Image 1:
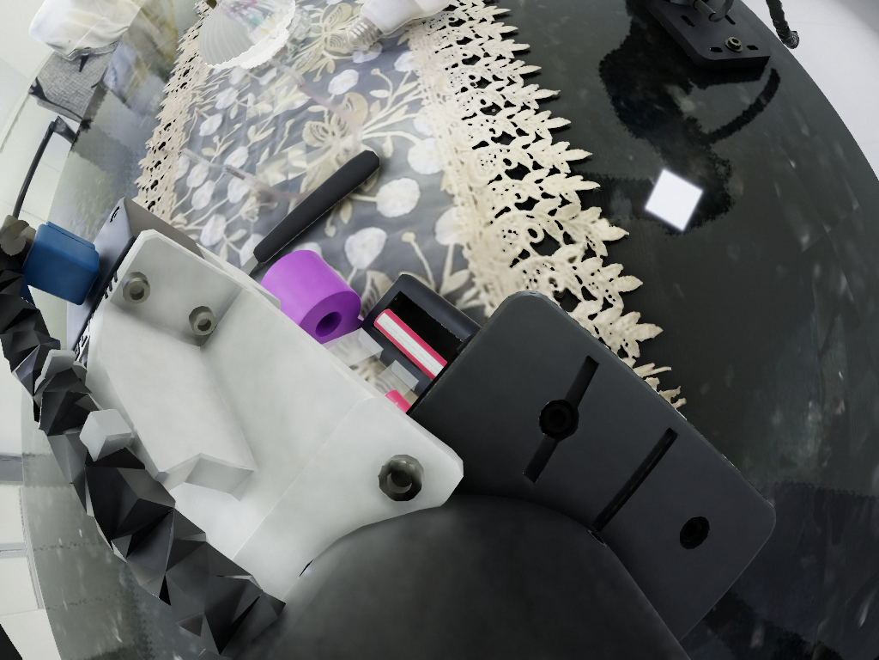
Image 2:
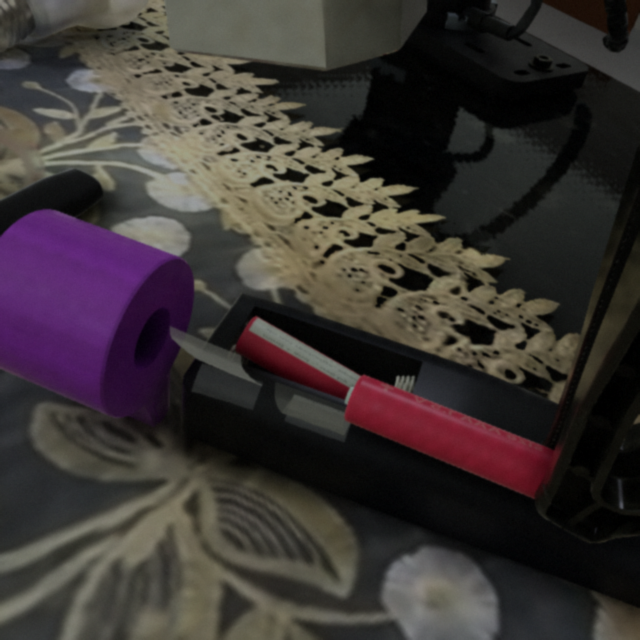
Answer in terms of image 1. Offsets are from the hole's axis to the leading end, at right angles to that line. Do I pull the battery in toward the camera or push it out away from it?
Push it out away from the camera, 7.3 mm.
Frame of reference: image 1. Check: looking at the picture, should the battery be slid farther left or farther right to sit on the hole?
Farther right
